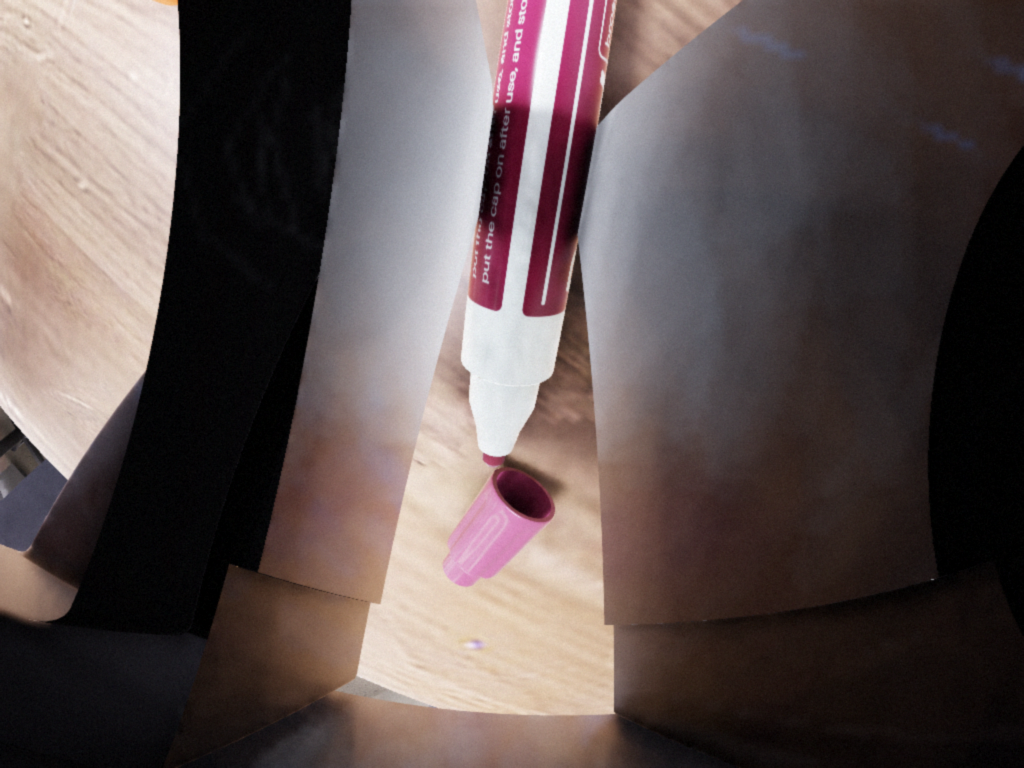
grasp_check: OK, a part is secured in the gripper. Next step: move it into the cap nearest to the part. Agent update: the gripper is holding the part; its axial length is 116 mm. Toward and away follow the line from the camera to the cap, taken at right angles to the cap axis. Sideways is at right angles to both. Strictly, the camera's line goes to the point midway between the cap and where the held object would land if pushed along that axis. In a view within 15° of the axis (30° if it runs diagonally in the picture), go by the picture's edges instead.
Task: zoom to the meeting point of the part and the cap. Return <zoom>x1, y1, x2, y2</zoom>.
<zoom>390, 320, 680, 610</zoom>
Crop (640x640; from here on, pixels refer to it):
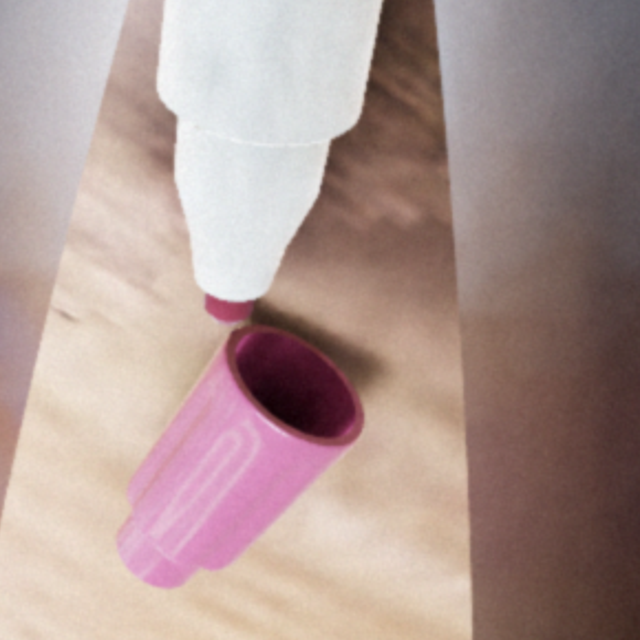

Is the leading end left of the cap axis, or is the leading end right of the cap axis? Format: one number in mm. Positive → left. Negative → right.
9.4

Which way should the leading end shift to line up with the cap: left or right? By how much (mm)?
9.4 mm right

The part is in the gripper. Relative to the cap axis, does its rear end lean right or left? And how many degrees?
21° left

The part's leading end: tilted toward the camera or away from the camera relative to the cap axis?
Away
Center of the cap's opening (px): (296, 383)
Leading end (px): (226, 318)
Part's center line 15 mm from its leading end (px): (245, 187)
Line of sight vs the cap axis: 58°
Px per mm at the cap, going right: 10.0
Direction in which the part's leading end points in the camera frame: [-0.13, 0.87, 0.48]
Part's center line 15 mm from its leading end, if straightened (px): (310, 202)
